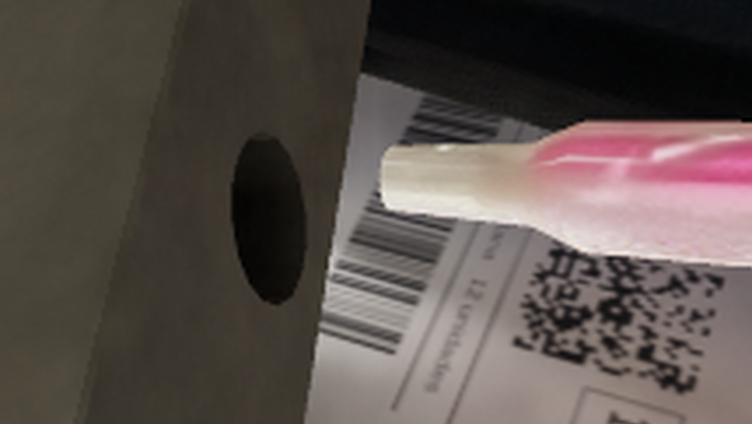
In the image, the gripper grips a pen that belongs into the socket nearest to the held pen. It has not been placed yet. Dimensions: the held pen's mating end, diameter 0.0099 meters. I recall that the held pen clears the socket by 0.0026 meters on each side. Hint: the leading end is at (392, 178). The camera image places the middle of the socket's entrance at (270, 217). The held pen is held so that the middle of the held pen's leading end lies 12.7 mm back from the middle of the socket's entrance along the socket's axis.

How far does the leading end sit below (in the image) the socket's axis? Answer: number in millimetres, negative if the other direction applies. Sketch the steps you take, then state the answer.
Leading end at (392, 178), socket at (270, 217)
Gap along the axis ≈ 12.7 mm
Pushed straight in, it lands at (252, 189)
Its miss has a component of 29.3 px up in the image
Scale that way ≈ 11.46 px/mm
Offset = 29.3 / 11.46 = 2.6 mm
So: -2.6
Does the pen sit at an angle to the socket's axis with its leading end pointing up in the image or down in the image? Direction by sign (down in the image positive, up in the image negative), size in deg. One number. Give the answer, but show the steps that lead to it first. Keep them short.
Leading end at (392, 178)
20 mm back along its center line: (652, 190)
If it were straight, that would be at (652, 156)
The difference has a component of 33.2 px down in the image
At about 13.69 px/mm, that's 33.2 / 13.69 = 2.4 mm
Its tail end leans asin(2.4 / 20) = 7° that way, so its leading end points up in the image
So: -7
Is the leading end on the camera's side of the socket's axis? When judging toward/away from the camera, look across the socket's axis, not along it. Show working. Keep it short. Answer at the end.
Leading end at (392, 178), socket at (270, 217)
Gap along the axis ≈ 12.7 mm
Pushed straight in, it lands at (252, 189)
Its miss has a component of 15.7 px towards the camera
Scale that way ≈ 4.92 px/mm
Offset = 15.7 / 4.92 = 3.2 mm
So: Yes
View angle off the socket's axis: 65°
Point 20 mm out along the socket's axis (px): (497, 202)
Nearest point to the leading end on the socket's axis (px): (409, 208)
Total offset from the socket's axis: 4.1 mm
